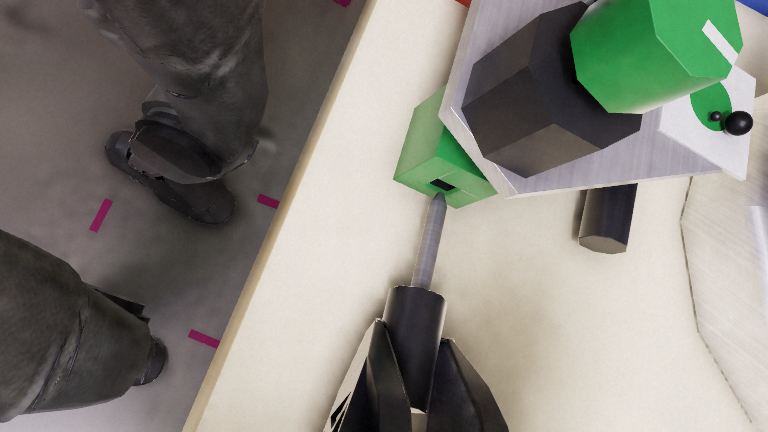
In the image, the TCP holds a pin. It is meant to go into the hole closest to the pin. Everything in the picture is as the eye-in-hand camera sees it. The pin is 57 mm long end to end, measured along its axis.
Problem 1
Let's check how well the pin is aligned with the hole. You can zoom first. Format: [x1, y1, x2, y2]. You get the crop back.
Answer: [390, 180, 530, 320]
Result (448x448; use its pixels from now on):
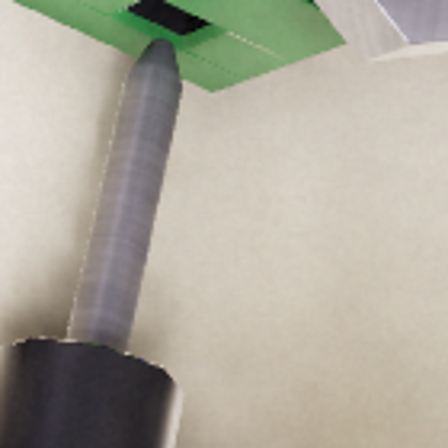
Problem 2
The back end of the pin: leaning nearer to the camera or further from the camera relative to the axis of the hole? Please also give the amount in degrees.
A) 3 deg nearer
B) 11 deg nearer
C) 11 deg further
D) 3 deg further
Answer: A
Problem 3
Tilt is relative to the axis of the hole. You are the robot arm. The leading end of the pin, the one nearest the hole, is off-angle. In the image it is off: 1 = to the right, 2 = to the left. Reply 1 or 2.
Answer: 2
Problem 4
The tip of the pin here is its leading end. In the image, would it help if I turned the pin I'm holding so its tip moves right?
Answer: Yes
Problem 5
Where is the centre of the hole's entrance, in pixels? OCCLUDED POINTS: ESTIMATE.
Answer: (168, 20)
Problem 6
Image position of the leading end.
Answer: (162, 41)
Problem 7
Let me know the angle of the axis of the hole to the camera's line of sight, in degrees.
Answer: 67 deg
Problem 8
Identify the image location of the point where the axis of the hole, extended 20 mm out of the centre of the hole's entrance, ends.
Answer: (105, 237)
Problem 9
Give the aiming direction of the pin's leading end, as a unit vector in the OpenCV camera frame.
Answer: [0.23, -0.90, 0.37]
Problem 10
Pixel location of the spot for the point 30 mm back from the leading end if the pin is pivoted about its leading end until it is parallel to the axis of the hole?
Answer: (65, 375)
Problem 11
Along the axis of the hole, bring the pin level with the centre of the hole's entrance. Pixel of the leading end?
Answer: (168, 20)
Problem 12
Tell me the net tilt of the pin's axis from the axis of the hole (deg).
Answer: 5 deg
